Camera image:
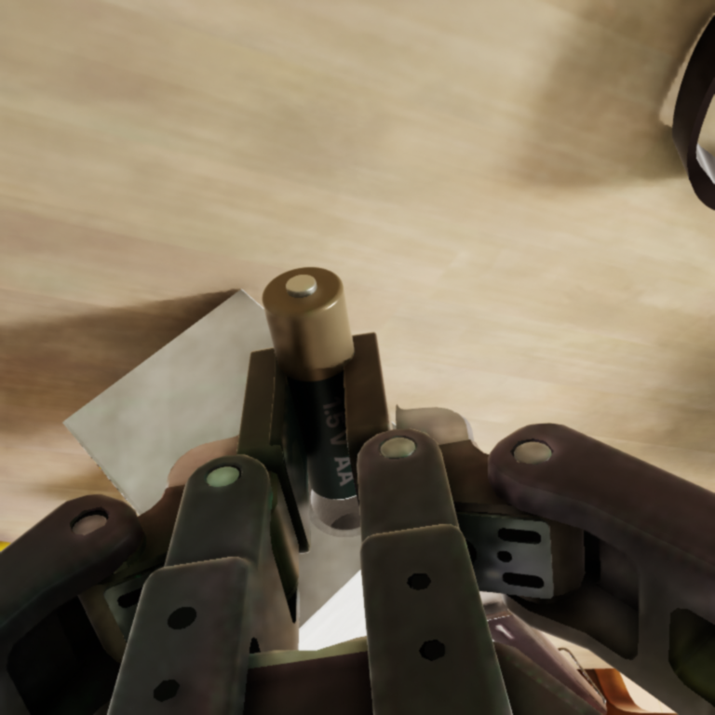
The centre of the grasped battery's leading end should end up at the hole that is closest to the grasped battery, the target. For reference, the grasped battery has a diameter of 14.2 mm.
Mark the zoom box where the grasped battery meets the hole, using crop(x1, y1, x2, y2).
crop(170, 240, 520, 590)
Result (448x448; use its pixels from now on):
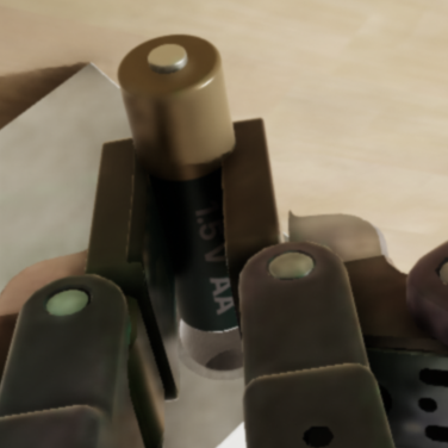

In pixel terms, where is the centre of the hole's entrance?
[225, 326]

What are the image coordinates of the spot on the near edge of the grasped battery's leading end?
[225, 335]

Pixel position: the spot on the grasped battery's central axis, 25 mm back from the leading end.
[195, 192]

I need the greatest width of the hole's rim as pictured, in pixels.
92

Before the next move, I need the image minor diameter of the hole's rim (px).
85

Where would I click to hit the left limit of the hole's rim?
[180, 336]

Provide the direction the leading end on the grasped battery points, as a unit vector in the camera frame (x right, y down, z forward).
[0.12, 0.75, 0.65]

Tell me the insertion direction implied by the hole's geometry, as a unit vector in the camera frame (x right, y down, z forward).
[0.07, 0.54, 0.84]

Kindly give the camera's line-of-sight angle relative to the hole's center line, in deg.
23

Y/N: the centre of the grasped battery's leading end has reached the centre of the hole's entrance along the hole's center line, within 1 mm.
No

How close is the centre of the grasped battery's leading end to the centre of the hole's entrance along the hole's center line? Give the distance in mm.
9.9 mm

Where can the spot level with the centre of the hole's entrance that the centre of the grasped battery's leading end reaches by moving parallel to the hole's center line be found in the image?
[223, 326]

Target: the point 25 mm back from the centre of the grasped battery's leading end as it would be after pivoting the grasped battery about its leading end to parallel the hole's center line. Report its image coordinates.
[204, 231]

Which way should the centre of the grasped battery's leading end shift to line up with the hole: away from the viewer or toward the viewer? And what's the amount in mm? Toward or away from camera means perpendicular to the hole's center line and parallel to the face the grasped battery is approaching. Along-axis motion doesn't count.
0.2 mm toward

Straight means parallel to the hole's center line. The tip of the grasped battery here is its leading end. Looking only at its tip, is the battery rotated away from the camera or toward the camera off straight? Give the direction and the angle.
Toward the camera, 17°

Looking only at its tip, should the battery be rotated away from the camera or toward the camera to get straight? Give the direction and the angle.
Away from the camera, 17°
